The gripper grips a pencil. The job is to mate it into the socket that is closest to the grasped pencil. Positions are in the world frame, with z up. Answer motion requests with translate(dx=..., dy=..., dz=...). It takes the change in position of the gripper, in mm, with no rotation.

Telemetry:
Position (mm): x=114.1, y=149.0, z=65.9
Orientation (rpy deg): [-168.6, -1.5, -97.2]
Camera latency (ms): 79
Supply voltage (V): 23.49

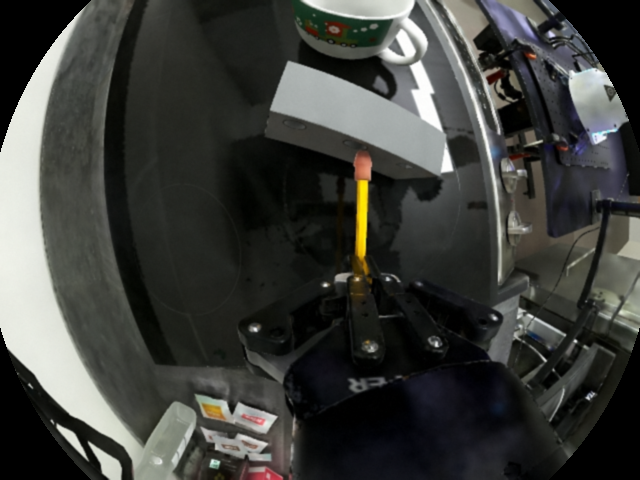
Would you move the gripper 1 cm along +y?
translate(dx=0.0, dy=10.0, dz=0.0)
